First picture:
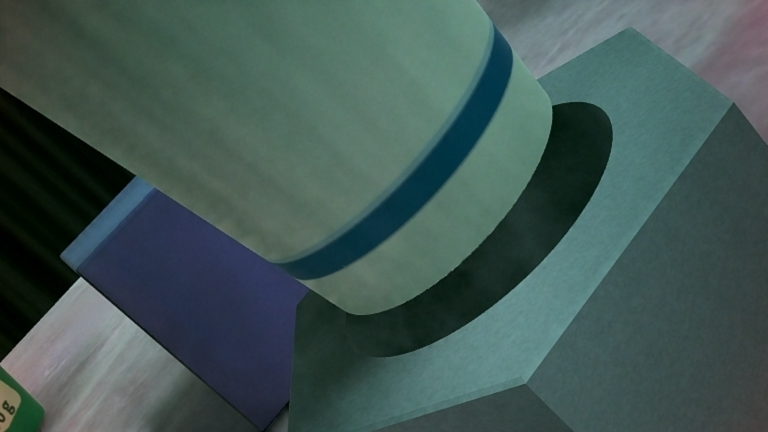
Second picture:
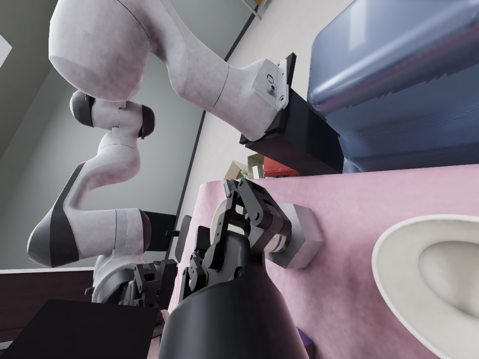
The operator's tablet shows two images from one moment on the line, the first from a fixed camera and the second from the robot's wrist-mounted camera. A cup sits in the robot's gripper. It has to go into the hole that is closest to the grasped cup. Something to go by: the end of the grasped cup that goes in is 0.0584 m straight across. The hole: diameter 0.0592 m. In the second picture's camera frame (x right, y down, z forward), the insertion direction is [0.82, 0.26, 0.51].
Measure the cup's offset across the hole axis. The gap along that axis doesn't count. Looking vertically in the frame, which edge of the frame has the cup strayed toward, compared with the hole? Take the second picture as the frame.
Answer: The bottom edge
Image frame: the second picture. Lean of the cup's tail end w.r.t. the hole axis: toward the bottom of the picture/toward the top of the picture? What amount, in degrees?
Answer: Up, 1°
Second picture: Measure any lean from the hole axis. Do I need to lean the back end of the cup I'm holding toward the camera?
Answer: No.
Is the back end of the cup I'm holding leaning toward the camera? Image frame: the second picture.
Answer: Yes.
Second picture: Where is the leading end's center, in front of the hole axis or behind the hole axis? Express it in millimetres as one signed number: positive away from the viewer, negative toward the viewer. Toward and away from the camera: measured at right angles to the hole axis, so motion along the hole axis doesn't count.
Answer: 0.7
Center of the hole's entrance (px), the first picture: (470, 222)
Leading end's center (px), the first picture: (436, 195)
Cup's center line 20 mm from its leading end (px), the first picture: (356, 120)
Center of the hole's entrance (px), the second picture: (275, 230)
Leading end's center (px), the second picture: (271, 232)
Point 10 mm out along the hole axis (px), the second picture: (270, 230)
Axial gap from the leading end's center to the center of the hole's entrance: 6.7 mm
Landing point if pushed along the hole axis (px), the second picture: (274, 233)
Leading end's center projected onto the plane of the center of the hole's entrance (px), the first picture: (461, 221)
